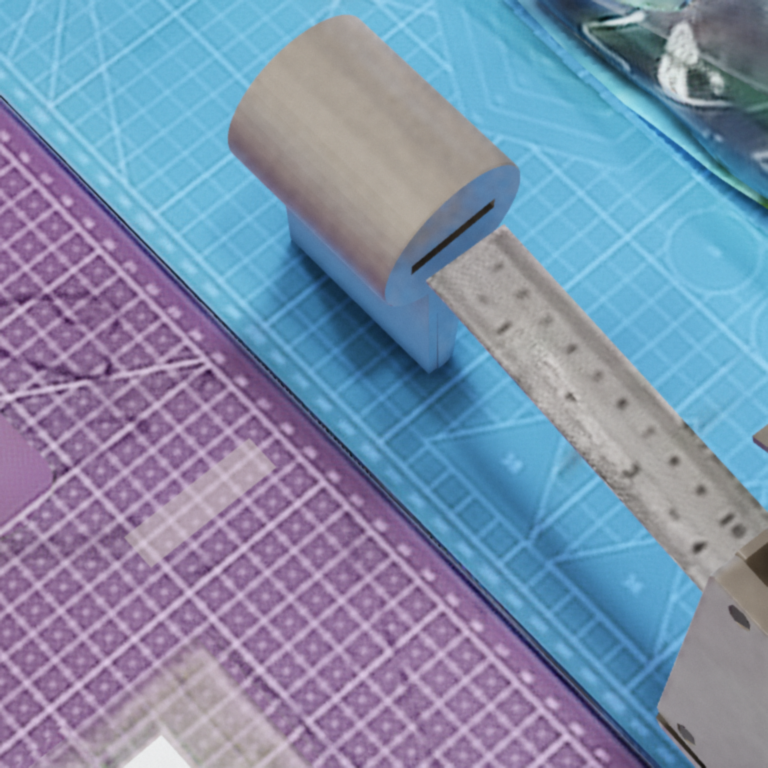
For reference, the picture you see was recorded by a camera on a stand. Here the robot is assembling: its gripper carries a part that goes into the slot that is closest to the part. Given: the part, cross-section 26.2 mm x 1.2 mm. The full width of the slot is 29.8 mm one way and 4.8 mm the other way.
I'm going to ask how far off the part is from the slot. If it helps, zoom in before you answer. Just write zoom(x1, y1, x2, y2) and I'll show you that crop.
zoom(308, 160, 768, 620)
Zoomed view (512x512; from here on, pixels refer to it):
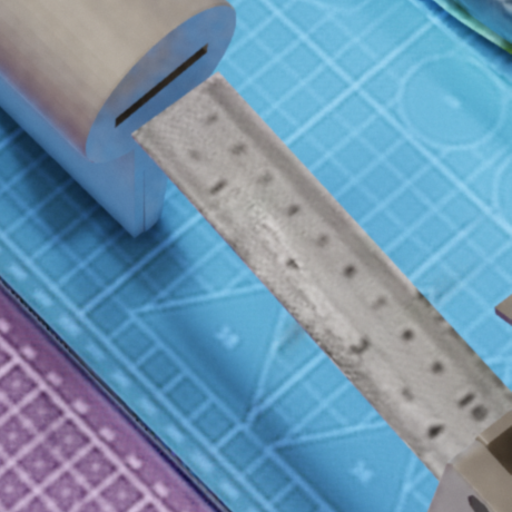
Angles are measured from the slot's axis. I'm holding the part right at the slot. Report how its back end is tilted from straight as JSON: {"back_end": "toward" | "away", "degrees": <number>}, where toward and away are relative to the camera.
{"back_end": "toward", "degrees": 2}
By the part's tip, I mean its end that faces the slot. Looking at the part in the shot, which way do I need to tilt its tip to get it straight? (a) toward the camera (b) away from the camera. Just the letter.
a
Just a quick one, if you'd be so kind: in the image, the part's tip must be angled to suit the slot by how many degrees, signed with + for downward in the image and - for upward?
+4°
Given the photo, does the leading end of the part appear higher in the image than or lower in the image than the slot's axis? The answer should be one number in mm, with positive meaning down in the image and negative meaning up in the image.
+1
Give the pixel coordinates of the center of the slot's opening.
(161, 85)
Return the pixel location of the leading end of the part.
(174, 103)
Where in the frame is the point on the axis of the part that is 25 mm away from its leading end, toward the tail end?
(243, 179)
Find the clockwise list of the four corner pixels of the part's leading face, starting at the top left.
(131, 133), (218, 71), (217, 73), (131, 136)
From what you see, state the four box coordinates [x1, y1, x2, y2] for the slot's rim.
[115, 42, 208, 128]
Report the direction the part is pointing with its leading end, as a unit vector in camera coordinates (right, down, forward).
[-0.62, -0.72, 0.31]
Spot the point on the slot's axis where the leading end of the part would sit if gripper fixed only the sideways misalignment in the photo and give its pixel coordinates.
(178, 100)
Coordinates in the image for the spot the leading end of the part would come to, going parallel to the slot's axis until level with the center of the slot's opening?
(158, 87)
